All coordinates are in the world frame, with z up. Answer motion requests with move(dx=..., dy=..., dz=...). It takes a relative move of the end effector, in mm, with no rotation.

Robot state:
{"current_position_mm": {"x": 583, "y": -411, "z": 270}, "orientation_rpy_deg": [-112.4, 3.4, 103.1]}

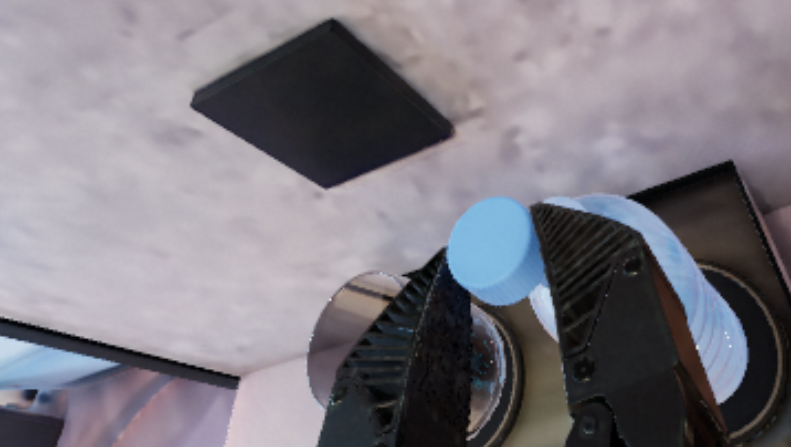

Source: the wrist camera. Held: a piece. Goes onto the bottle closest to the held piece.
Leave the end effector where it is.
move(dx=0, dy=0, dz=0)

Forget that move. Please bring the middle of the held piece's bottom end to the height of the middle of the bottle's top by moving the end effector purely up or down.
move(dx=0, dy=0, dz=-6)
